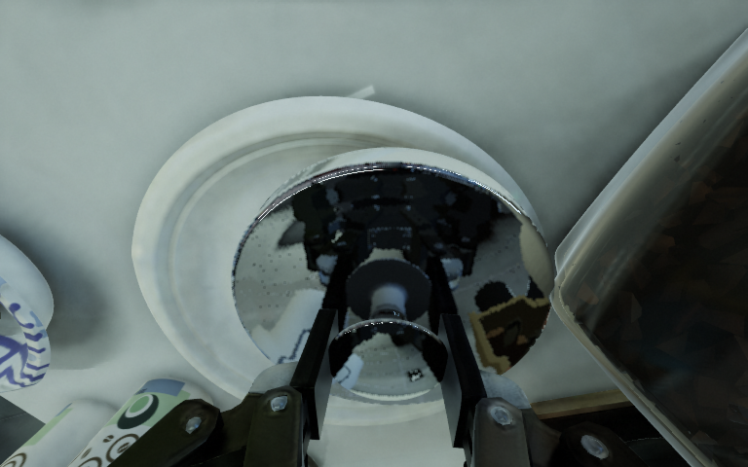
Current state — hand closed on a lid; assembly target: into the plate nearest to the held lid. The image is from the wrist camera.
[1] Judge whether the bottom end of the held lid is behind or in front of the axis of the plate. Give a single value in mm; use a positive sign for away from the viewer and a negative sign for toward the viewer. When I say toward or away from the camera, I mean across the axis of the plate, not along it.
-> -37.3
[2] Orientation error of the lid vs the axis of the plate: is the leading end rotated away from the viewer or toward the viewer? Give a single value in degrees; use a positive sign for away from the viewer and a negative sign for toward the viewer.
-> -1
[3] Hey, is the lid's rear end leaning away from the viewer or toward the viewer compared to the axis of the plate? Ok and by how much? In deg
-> 1 degree away
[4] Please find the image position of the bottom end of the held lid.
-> (388,291)
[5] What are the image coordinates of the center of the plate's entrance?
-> (341,316)
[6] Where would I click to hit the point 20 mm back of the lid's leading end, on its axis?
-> (387,325)
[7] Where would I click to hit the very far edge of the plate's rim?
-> (333,416)
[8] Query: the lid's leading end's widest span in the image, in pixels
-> 296
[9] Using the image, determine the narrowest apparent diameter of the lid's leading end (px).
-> 231
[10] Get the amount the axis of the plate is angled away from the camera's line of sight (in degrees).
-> 46
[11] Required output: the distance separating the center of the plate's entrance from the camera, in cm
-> 17.8 cm
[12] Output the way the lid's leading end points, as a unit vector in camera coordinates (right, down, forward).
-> [0.05, -0.51, 0.86]
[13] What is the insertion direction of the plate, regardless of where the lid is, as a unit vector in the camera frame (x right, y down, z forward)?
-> [0.05, -0.49, 0.87]
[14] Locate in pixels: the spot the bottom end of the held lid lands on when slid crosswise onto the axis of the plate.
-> (335,342)
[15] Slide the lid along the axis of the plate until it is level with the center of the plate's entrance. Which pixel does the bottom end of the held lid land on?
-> (388,267)
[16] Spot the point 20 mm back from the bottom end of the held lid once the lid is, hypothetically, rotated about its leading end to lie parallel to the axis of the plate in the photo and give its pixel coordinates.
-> (388,324)
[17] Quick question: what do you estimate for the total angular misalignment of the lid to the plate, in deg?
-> 1
